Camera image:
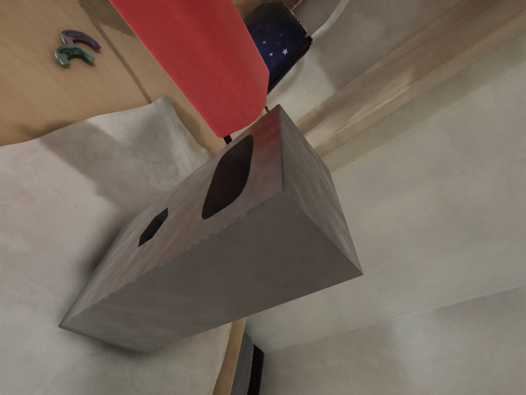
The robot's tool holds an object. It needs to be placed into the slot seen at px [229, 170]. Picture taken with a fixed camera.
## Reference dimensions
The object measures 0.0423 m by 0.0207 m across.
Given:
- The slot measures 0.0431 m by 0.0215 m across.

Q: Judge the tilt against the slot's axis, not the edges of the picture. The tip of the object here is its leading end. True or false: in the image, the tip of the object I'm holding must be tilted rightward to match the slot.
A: True
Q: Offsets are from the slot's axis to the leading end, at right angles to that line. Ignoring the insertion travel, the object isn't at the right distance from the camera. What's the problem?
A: It's too far from the camera.
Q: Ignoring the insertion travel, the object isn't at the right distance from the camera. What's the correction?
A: Bring it closer to the camera.
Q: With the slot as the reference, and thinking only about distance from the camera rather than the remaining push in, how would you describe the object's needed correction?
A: Closer to the camera
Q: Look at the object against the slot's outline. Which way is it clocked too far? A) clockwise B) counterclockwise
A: A
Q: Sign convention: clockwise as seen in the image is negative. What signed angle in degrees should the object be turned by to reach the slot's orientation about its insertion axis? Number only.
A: 7
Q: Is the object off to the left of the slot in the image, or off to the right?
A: It's off to the right.
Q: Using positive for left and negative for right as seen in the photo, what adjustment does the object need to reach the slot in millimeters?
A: +21.9 mm
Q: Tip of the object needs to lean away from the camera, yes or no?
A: No
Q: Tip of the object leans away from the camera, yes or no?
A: Yes
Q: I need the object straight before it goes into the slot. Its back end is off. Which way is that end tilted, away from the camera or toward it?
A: Toward the camera.
